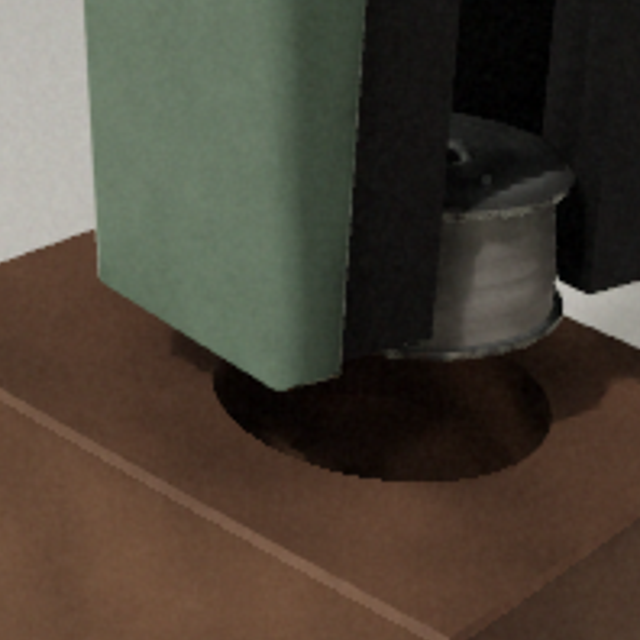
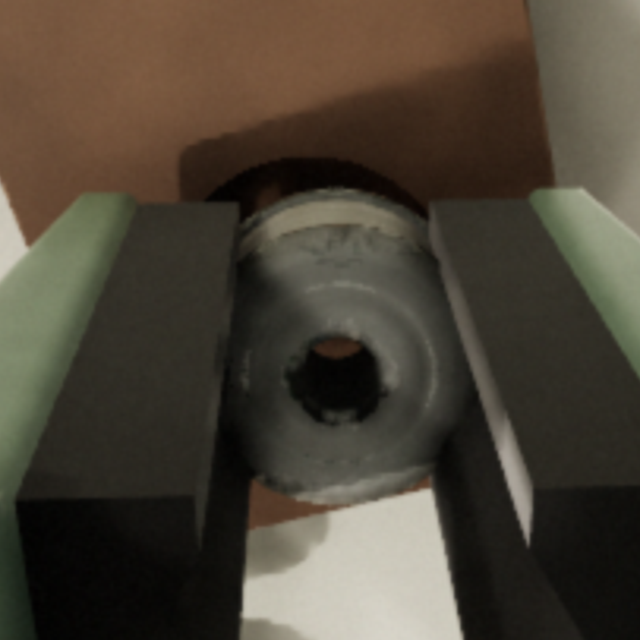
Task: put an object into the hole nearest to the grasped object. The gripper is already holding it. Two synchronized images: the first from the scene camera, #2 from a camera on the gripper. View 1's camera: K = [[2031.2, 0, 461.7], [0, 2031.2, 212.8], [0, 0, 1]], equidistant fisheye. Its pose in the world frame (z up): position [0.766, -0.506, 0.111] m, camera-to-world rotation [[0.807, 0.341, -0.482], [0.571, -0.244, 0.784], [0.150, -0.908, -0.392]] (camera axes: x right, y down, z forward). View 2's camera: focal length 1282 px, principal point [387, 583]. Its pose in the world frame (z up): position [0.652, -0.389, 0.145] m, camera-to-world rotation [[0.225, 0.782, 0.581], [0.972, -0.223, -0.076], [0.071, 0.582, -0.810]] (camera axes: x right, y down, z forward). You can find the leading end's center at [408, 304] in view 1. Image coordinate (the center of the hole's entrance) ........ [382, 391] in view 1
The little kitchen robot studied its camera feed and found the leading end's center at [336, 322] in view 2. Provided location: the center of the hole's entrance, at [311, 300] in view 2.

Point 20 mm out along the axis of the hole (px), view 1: [422, 134]
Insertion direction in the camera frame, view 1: [-0.15, 0.91, 0.39]
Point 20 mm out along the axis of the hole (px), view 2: [317, 410]
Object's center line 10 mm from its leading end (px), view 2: [339, 367]
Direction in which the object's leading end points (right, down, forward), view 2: [-0.06, -0.51, 0.86]
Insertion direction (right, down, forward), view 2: [-0.07, -0.58, 0.81]
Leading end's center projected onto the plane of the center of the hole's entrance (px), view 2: [333, 292]
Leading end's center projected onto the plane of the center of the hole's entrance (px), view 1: [396, 381]
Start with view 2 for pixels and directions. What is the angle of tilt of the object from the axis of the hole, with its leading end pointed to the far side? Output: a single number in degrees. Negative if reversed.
4.8
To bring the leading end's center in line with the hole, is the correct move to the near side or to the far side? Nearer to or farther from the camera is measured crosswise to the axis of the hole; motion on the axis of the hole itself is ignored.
Far side
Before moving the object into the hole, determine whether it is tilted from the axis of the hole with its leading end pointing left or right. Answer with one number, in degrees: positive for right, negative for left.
0.4
